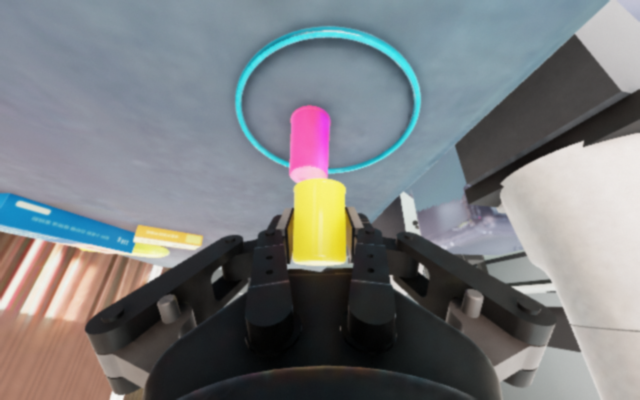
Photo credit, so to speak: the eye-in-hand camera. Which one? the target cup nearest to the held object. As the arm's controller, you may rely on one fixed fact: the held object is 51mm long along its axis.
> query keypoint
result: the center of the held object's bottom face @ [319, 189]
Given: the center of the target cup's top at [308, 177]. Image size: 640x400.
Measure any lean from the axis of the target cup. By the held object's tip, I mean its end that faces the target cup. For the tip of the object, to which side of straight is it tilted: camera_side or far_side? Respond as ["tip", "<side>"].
["tip", "camera_side"]
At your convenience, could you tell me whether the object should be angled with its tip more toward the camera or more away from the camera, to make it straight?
Away
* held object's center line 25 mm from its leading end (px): [319, 223]
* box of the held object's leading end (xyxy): [293, 178, 345, 199]
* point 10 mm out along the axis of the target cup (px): [308, 189]
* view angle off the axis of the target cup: 59 deg
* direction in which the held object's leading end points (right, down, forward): [0.00, -0.93, 0.36]
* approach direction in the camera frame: [0.01, -0.91, 0.42]
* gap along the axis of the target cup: 9.4 mm
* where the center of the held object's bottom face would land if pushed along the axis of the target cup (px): [319, 178]
